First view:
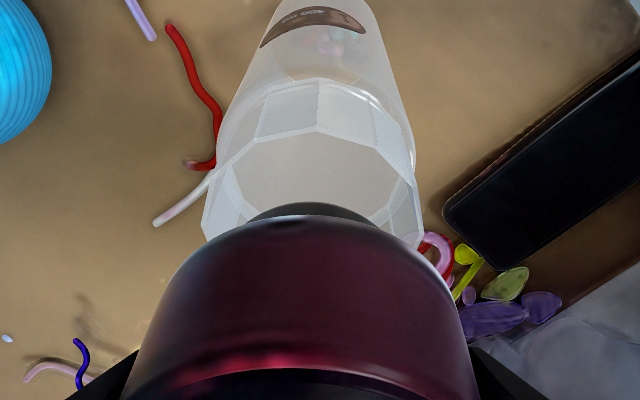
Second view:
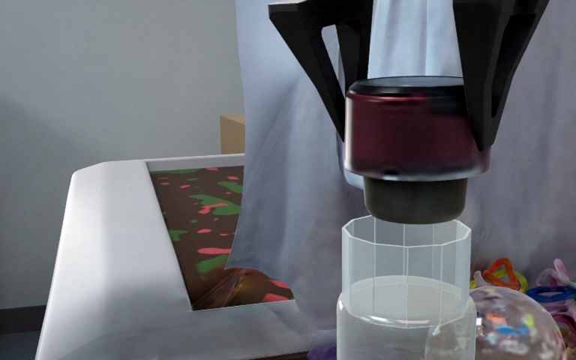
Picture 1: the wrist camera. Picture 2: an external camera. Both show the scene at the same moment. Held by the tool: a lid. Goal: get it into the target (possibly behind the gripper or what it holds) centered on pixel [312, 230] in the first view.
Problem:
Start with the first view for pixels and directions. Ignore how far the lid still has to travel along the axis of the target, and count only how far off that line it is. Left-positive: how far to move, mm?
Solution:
0.7 mm
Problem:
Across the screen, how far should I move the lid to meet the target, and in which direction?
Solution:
0.7 mm to the left
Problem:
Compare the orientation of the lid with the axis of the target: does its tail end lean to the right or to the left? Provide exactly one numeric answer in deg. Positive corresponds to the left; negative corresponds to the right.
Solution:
0
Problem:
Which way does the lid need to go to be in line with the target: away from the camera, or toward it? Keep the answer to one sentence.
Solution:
It needs to go toward the camera.
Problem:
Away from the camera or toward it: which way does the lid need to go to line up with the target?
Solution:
toward
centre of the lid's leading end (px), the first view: (312, 268)
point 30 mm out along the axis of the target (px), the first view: (307, 306)
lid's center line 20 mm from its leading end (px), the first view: (309, 321)
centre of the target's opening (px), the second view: (406, 228)
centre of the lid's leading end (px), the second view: (414, 213)
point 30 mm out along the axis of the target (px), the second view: (407, 168)
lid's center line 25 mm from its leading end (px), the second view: (415, 163)
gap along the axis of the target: 5.8 mm
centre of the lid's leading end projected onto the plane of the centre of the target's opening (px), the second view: (414, 224)
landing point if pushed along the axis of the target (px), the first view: (313, 255)
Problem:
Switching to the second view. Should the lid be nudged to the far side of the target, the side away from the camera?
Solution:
No
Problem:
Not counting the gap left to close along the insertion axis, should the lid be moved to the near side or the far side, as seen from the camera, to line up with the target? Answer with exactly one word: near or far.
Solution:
near
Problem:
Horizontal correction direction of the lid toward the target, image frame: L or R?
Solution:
L
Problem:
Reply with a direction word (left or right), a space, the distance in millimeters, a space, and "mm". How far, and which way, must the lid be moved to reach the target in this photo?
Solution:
left 3.7 mm
